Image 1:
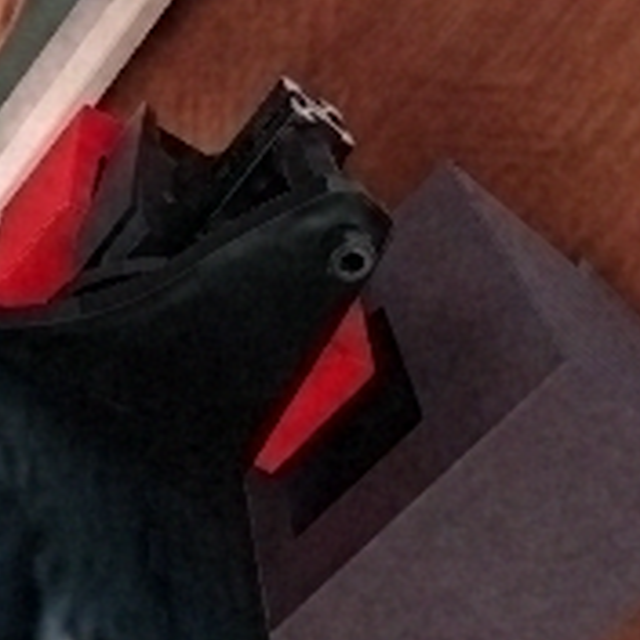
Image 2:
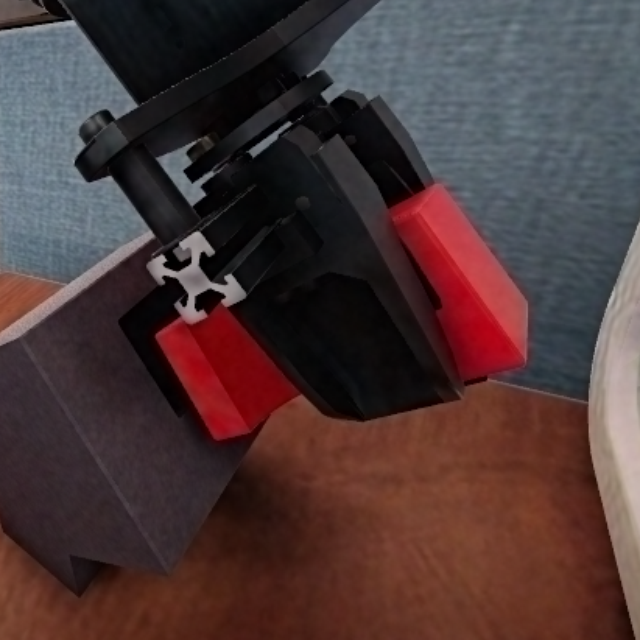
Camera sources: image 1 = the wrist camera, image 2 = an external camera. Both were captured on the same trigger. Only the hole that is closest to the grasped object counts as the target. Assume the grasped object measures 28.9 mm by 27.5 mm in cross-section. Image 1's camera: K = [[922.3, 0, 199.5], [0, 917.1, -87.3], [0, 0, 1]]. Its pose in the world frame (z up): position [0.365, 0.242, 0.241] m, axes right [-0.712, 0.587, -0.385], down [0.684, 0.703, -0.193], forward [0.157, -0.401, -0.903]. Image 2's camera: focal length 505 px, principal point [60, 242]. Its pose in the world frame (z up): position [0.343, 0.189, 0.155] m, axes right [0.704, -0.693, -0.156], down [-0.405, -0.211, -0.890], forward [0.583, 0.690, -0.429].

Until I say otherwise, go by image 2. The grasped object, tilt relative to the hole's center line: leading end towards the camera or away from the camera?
Towards

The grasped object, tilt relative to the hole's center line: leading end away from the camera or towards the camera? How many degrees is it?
Towards, 5°

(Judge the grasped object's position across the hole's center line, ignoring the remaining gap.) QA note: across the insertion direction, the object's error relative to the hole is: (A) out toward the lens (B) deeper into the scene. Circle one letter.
B

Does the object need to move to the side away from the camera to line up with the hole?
No

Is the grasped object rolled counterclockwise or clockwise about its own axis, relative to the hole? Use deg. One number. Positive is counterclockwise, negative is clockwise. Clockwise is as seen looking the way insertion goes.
-8

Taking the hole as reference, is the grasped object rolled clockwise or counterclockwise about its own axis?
Clockwise

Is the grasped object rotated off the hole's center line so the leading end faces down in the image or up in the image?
Down

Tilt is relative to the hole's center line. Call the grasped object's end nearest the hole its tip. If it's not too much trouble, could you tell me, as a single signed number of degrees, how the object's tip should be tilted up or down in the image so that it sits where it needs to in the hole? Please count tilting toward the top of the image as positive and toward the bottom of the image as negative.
+6°

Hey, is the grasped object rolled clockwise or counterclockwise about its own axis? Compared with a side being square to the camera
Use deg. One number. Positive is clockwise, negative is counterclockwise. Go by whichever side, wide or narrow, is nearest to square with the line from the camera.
-12
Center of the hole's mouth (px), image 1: [341, 413]
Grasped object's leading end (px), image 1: [313, 359]
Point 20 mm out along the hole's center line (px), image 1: [256, 348]
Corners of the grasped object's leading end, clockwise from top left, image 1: [351, 253], [378, 373], [271, 476], [260, 348]
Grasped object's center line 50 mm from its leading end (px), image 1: [78, 233]
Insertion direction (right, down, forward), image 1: [0.75, 0.64, 0.17]
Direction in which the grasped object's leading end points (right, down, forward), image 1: [0.82, 0.53, 0.21]
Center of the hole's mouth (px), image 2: [178, 338]
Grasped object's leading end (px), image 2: [210, 362]
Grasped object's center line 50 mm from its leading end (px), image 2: [418, 283]
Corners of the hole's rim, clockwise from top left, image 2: [116, 321], [178, 268], [232, 353], [179, 419]
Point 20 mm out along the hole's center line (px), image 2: [239, 320]
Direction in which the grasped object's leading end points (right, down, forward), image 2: [-0.57, 0.46, 0.69]
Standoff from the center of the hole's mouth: 5.7 mm
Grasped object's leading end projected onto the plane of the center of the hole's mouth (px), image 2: [194, 366]
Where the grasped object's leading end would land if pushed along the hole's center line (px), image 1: [336, 376]

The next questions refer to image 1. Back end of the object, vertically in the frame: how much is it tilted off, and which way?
8°, down

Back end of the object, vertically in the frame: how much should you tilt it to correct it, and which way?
8°, up
